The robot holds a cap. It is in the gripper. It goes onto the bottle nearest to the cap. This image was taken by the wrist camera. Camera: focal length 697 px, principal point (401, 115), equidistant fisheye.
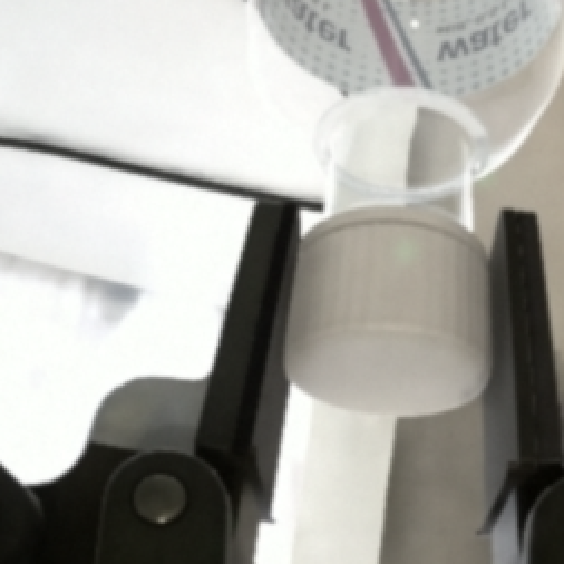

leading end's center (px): (392, 266)
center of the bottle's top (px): (395, 241)
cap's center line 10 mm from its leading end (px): (388, 327)
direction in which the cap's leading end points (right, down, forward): [0.03, -0.68, 0.73]

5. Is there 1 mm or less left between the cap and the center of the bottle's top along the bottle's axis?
no
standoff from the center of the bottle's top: 4.6 mm
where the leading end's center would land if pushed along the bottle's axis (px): (393, 239)

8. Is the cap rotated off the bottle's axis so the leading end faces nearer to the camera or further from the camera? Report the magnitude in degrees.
further, 6 degrees

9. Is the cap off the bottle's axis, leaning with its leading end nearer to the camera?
no
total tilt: 6 degrees
